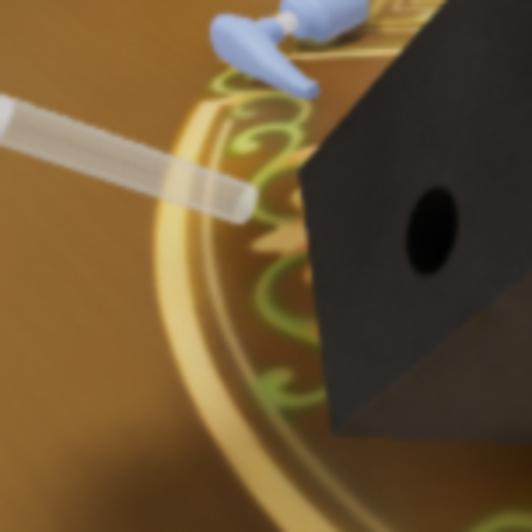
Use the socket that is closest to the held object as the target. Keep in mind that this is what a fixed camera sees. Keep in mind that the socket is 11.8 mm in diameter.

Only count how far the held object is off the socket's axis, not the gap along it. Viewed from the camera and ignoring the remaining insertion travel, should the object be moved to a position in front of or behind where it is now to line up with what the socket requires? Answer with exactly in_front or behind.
behind

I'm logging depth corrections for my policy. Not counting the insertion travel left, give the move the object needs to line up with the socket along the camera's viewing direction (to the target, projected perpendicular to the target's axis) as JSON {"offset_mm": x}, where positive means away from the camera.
{"offset_mm": 3.3}
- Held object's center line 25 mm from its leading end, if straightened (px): (11,162)
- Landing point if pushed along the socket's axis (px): (443,240)
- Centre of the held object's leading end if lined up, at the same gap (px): (236,194)
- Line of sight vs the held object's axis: 65°

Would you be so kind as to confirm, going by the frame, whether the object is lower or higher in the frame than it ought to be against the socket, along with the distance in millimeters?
Lower, 1.0 mm
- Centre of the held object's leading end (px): (246,204)

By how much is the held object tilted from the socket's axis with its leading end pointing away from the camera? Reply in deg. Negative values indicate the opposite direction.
3
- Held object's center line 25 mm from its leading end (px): (25,128)

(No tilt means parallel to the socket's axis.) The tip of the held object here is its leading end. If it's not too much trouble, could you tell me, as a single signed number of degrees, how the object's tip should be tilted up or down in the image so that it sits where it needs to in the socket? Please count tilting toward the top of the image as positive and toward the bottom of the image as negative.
+8°

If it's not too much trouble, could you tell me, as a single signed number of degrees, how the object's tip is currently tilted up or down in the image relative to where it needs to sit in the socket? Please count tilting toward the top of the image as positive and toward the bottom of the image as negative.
-8°
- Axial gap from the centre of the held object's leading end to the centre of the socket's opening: 27.7 mm
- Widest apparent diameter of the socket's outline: 87 px
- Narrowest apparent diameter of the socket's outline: 47 px
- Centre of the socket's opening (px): (431,231)
